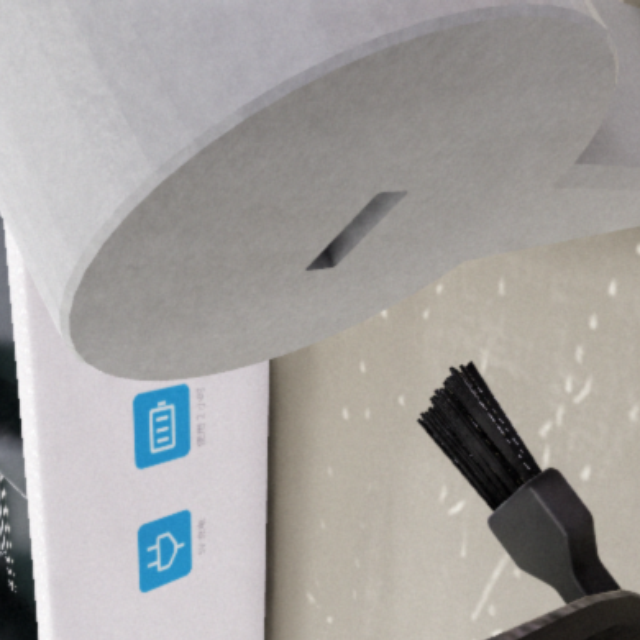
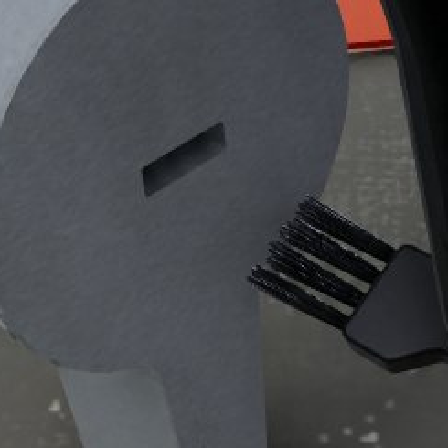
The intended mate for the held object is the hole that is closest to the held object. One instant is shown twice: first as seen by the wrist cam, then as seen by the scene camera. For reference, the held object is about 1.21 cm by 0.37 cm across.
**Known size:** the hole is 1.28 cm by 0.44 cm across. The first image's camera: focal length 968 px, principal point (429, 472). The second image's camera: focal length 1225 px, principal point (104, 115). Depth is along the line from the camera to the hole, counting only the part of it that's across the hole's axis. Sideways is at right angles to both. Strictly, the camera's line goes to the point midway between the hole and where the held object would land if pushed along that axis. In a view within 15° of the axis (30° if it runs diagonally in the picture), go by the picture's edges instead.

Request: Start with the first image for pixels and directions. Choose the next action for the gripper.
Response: Swing the held object's back end 8° left, pivoting on its leading end. Turn it 23° clockwise, as seen from its back end. Shift the held object 2.7 mm to the near side. Then slide it straight in.
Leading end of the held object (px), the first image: (438, 386)
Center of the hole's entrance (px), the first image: (355, 232)
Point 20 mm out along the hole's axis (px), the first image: (452, 413)
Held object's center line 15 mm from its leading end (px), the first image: (530, 511)
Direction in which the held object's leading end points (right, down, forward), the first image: [-0.58, -0.80, 0.12]
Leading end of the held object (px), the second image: (275, 238)
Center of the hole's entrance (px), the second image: (184, 158)
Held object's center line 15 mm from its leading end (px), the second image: (391, 302)
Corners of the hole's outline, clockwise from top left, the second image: (140, 168), (222, 119), (226, 149), (145, 199)
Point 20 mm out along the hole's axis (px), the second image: (307, 229)
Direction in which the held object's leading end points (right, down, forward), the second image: [-0.70, -0.37, 0.61]
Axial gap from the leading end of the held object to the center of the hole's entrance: 16.6 mm
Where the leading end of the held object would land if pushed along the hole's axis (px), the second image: (175, 179)
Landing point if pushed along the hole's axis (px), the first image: (359, 241)
